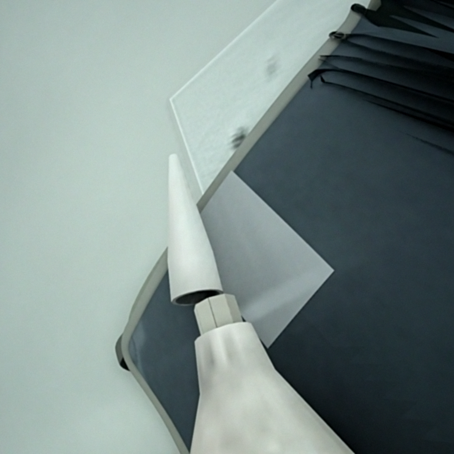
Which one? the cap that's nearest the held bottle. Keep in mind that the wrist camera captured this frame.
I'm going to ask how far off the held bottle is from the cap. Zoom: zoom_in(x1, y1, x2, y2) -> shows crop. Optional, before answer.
zoom_in(80, 224, 310, 454)
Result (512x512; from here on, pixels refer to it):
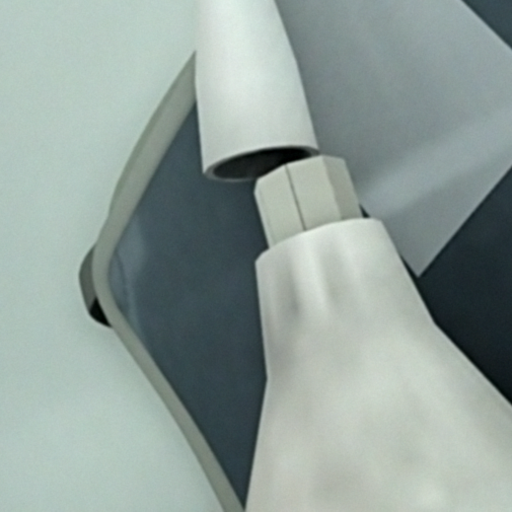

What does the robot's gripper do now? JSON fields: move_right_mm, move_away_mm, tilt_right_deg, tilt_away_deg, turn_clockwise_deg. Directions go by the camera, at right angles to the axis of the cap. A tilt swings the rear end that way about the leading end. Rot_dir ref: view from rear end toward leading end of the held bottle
{"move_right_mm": -4.4, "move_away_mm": 8.4, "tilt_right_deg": -6, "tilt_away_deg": 5, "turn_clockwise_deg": 0}

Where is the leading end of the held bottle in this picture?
(299, 176)

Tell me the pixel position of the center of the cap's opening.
(262, 164)

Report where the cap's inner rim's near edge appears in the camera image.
(259, 151)

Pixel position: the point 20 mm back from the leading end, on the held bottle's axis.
(348, 339)

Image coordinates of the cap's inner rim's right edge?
(311, 154)

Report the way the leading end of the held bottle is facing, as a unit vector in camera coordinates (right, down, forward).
[-0.29, -0.84, 0.47]

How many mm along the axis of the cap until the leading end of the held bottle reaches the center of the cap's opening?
4.5 mm

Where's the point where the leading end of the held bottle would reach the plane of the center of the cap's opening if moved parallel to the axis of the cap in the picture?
(292, 141)

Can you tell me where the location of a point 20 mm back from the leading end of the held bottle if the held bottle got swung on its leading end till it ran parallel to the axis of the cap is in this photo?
(330, 345)

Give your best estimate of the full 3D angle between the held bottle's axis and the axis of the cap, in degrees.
7.7
